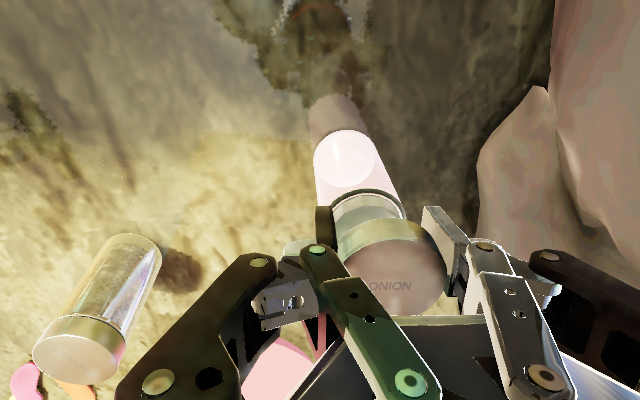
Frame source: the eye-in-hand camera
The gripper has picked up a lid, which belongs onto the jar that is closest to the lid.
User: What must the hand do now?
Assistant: Move the lid 3.5 mm left and 9.8 mm away from the camera. Then push it straight on.
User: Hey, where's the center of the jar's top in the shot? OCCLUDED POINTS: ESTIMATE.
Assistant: [367, 238]
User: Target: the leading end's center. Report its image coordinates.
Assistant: [383, 262]
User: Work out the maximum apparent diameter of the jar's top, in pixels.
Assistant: 78 px
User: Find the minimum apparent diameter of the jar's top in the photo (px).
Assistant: 61 px
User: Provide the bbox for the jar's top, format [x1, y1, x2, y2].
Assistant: [328, 205, 405, 267]
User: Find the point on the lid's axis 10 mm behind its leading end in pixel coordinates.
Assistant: [388, 280]
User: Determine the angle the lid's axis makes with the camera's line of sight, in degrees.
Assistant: 42°
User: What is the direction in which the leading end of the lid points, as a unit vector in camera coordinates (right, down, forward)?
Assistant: [-0.05, -0.51, 0.86]
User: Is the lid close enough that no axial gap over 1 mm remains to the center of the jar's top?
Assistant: No
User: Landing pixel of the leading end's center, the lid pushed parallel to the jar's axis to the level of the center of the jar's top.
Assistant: [369, 220]
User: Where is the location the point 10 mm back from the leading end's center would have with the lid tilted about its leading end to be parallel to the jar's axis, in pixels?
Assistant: [388, 280]
